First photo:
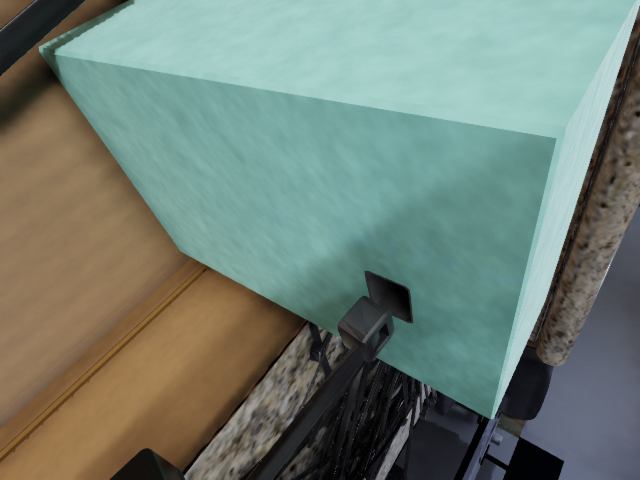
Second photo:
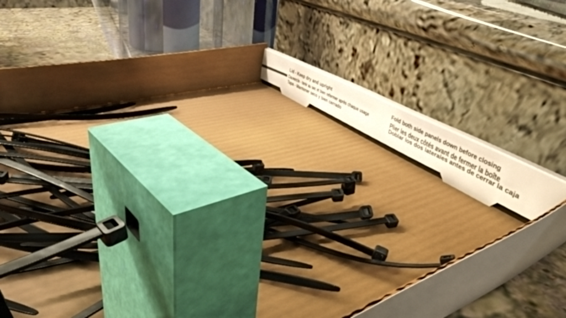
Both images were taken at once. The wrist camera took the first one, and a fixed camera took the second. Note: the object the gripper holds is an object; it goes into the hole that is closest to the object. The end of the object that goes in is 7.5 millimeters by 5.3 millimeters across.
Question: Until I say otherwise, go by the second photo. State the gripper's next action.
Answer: Tilt the object's rear end 4 degrees up in the image, pivoting on its leading end. Then guide it straight in.
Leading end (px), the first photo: (381, 311)
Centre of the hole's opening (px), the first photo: (389, 297)
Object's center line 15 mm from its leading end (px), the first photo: (320, 391)
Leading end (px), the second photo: (123, 225)
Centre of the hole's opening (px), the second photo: (132, 223)
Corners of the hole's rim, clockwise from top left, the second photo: (125, 206), (138, 221), (139, 241), (126, 225)
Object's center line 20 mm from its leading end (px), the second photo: (54, 252)
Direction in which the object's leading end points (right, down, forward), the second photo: [0.77, -0.29, 0.58]
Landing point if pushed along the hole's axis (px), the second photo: (132, 223)
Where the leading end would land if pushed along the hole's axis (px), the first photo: (390, 298)
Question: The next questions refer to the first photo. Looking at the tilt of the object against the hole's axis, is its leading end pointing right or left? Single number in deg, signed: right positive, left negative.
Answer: 3
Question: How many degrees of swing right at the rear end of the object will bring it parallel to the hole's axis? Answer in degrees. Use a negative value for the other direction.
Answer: 3
